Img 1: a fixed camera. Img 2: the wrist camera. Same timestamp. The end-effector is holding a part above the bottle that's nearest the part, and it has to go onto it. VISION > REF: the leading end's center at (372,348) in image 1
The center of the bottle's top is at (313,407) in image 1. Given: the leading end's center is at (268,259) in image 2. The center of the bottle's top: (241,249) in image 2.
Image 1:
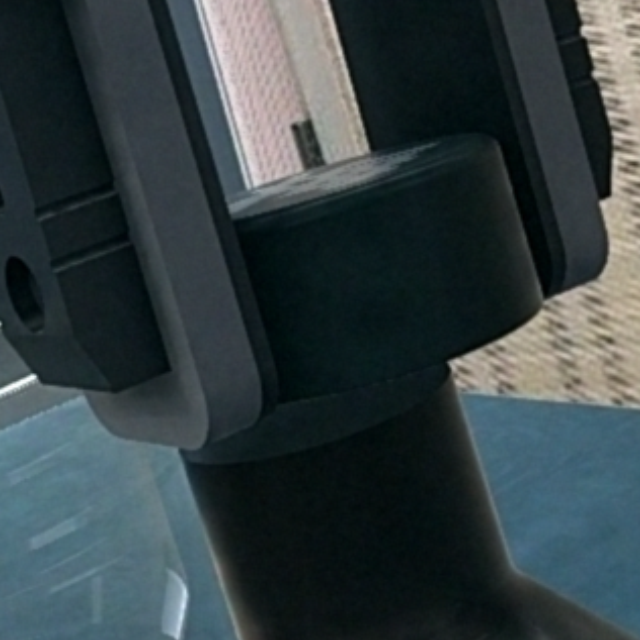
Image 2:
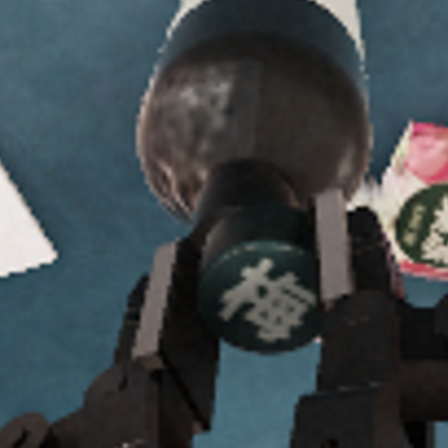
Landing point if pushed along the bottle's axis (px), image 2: (269,250)
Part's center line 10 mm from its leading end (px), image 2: (267,287)
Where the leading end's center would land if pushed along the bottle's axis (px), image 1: (383,382)
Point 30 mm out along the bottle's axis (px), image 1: (205,70)
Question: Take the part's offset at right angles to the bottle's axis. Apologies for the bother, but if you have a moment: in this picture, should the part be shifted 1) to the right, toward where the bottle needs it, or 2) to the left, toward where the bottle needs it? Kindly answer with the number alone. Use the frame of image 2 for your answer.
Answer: 2
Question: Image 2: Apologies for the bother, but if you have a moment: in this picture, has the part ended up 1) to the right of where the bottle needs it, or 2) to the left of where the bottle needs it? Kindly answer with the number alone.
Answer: 1
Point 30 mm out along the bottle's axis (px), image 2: (230,343)
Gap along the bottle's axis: 3.1 mm
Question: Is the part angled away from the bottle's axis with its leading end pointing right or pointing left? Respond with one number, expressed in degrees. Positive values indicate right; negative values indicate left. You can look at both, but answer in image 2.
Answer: -1
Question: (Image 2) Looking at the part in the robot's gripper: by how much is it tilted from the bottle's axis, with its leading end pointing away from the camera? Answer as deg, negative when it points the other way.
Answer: 2
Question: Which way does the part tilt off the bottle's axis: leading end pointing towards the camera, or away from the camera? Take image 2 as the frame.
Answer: Away
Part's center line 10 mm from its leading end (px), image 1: (339,235)
